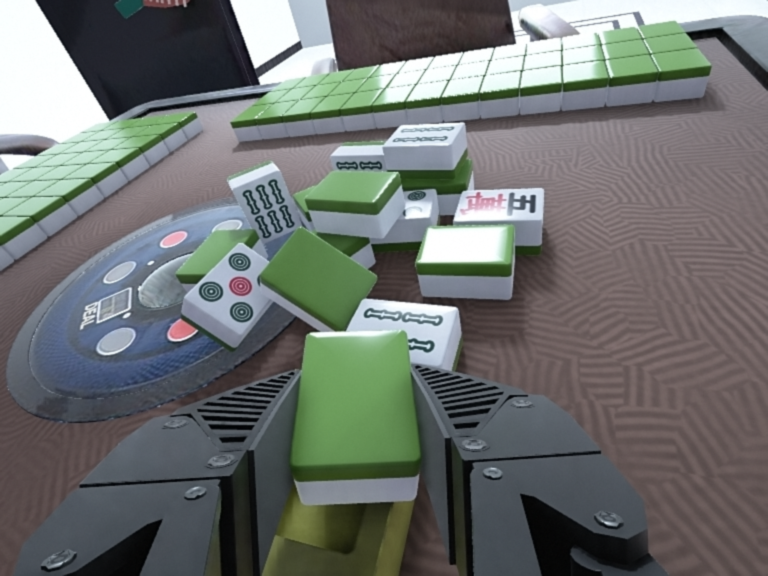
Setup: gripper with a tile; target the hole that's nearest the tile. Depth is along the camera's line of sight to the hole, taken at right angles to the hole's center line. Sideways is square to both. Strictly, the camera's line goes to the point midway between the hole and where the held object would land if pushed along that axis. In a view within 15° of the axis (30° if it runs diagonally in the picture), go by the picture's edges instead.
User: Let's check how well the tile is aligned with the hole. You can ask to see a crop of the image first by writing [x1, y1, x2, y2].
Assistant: [160, 166, 570, 576]
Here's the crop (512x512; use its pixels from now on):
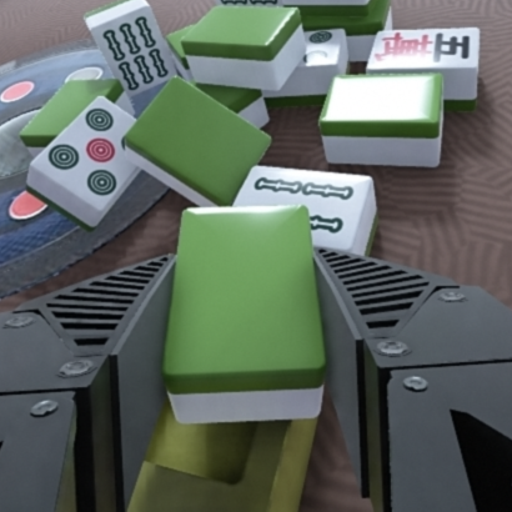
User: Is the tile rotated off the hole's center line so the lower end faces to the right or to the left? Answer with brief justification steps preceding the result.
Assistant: Lower end at x=248, y=330
20 mm back along its center line: x=245, y=288
If it were straight, that would be at x=229, y=290
The difference has a component of 14.7 px to the right
At about 4.0 px/mm, that's 14.7 / 4.0 = 3.7 mm
Its upper end leans asin(3.7 / 20) = 11° that way, so its lower end points to the left
Answer: Left
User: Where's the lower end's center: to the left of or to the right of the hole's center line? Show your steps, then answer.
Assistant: Lower end at x=248, y=330, hole at x=209, y=370
Gap along the axis ≈ 7.0 mm
Pushed straight in, it lands at x=254, y=342
Its miss has a component of 53.5 px to the right
Scale that way ≈ 3.65 px/mm
Offset = 53.5 / 3.65 = 14.7 mm
Answer: Right
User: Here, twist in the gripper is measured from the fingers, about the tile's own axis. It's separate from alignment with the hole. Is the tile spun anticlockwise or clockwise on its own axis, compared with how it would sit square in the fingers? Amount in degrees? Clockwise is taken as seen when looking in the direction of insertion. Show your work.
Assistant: Across its lower end, its midline runs from x=184, y=332 to x=312, y=327
Square in the fingers, that would run from x=184, y=334 to x=311, y=326
So it's rolled about 1° clockwise
Answer: Clockwise, 1°
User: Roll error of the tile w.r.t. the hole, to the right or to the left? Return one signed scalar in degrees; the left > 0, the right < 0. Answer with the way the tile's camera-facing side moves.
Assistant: -18
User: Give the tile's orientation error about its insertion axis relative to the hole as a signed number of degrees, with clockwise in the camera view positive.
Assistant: -18°
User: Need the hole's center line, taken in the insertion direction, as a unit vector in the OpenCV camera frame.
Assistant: [0.21, 0.73, 0.65]
